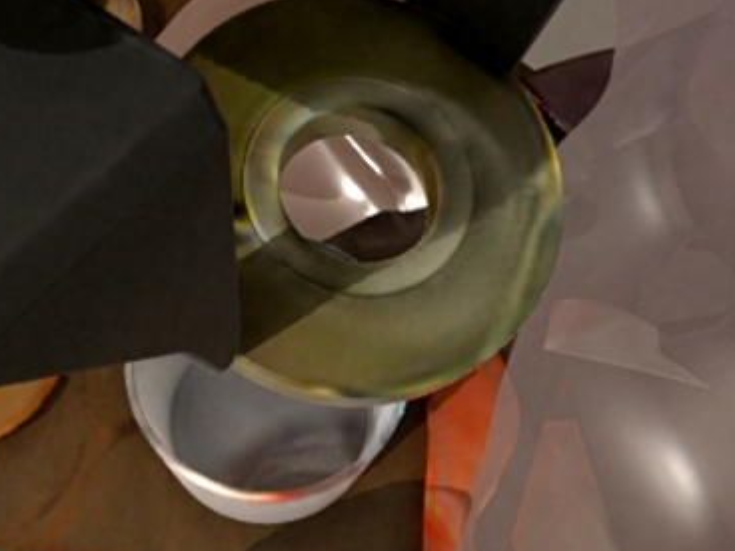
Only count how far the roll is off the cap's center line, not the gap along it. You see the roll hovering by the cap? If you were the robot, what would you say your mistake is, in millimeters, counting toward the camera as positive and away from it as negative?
-18 mm

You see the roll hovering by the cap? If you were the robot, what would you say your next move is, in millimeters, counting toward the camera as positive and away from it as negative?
+18 mm

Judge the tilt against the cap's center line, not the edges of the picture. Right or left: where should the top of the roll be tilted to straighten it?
left

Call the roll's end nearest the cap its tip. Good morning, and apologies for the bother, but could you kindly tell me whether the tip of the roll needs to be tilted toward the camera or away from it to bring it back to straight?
Toward

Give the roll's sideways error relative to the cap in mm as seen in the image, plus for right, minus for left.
+9 mm

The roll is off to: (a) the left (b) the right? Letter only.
b

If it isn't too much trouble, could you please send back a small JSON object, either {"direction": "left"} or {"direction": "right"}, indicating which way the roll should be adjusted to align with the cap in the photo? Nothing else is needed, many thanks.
{"direction": "left"}
